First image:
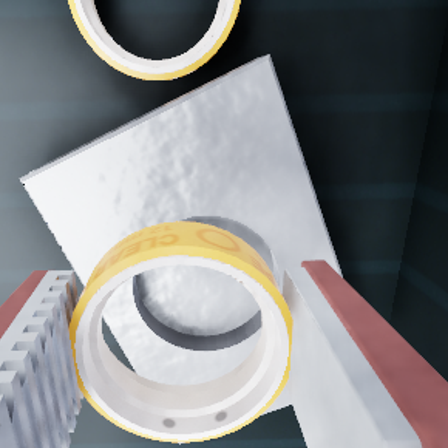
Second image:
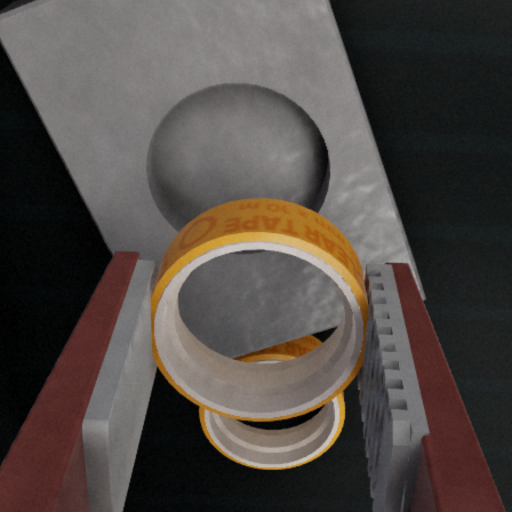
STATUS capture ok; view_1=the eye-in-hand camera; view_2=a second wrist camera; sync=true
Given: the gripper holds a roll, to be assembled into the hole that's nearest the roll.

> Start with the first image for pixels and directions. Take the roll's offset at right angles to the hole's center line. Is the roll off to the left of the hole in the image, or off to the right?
It's off to the left.
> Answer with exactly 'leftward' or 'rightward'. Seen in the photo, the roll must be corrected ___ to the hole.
rightward
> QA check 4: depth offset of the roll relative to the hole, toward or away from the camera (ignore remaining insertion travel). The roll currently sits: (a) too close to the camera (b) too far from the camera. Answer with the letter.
a
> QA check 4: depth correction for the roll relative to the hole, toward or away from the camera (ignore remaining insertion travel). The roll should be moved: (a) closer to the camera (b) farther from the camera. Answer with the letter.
b
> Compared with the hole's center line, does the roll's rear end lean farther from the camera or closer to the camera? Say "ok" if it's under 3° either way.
ok
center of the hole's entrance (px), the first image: (205, 288)
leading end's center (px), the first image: (181, 316)
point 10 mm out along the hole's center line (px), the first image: (207, 306)
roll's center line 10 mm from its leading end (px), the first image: (182, 345)
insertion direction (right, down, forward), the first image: [-0.01, -0.44, 0.90]
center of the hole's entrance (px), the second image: (238, 173)
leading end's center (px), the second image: (261, 290)
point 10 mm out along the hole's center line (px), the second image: (235, 193)
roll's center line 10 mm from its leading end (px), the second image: (259, 322)
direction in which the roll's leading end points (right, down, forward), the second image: [0.00, -0.47, 0.88]
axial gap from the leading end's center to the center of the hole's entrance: 30.7 mm
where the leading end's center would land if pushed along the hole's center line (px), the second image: (265, 213)
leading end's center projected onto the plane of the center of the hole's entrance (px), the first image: (182, 256)
